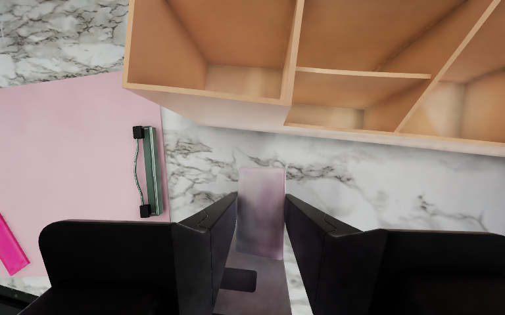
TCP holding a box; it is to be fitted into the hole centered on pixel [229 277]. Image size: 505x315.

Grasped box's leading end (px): x=260, y=251
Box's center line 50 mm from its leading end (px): x=262, y=173
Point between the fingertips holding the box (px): x=258, y=200
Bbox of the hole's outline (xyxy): [196, 265, 257, 293]
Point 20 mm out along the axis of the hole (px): x=230, y=244
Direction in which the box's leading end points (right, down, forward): [-0.04, 1.00, -0.08]
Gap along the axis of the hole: 11.5 mm
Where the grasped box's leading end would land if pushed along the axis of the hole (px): x=259, y=269

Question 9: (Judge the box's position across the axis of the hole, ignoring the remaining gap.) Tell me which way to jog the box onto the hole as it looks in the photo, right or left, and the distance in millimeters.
Left, 18.3 millimeters

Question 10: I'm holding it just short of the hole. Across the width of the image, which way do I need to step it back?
To the left.

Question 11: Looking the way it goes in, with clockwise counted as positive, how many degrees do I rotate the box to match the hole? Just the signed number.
-9.6

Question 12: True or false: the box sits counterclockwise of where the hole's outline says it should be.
False.

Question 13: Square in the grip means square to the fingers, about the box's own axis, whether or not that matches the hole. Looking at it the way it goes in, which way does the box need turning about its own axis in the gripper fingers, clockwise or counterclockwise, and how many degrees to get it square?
14.7° counterclockwise

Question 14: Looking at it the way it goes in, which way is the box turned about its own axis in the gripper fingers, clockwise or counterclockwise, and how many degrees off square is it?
14.7° clockwise

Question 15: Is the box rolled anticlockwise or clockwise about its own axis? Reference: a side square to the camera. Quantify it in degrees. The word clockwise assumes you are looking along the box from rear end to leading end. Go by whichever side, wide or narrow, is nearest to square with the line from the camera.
Clockwise, 11.1 degrees

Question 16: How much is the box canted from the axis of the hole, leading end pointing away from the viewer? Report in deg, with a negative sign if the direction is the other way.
-5.6

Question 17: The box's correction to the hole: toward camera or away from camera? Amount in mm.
Toward camera, 7.5 mm.

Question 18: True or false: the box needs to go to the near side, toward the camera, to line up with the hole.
True
